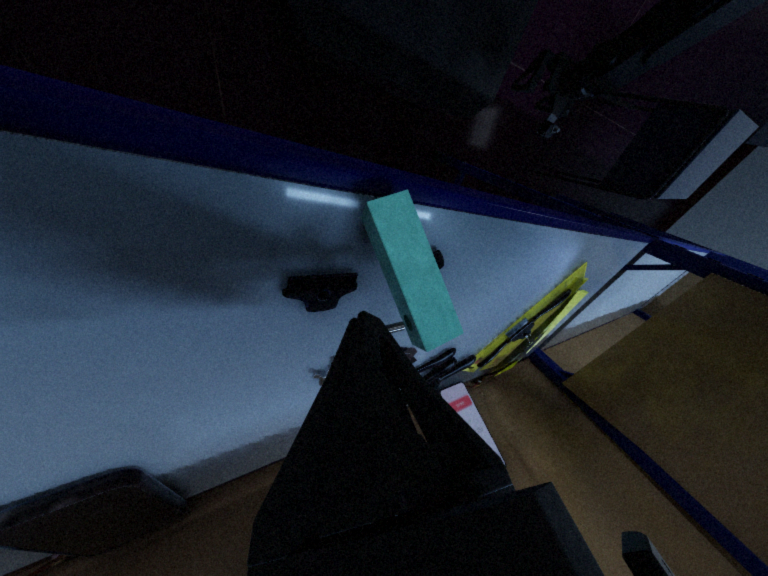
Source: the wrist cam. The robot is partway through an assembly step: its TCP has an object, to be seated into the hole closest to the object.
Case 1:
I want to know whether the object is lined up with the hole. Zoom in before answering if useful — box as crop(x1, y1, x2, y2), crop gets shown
crop(360, 280, 460, 380)
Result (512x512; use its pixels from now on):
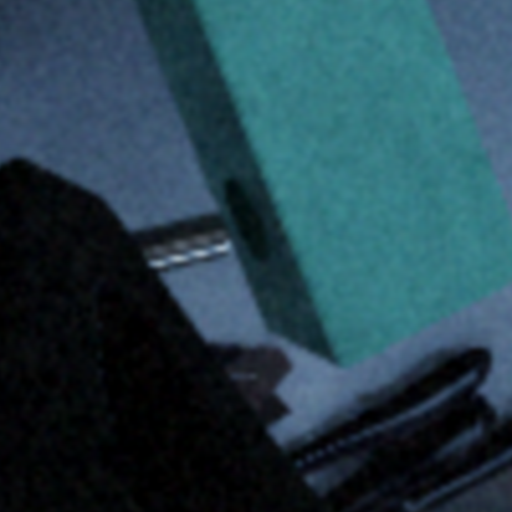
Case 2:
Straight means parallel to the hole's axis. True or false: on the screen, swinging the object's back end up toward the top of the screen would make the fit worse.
True
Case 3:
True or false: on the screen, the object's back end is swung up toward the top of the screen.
True
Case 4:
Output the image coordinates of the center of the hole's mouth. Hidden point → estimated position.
(245, 219)
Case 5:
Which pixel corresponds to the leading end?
(225, 233)
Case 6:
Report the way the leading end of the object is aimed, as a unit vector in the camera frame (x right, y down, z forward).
[0.96, -0.19, 0.19]
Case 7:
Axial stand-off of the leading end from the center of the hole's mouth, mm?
3.3 mm
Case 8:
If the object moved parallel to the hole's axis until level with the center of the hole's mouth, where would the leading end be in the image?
(251, 220)
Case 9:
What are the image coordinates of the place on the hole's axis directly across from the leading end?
(219, 231)
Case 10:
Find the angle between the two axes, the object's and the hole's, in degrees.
12
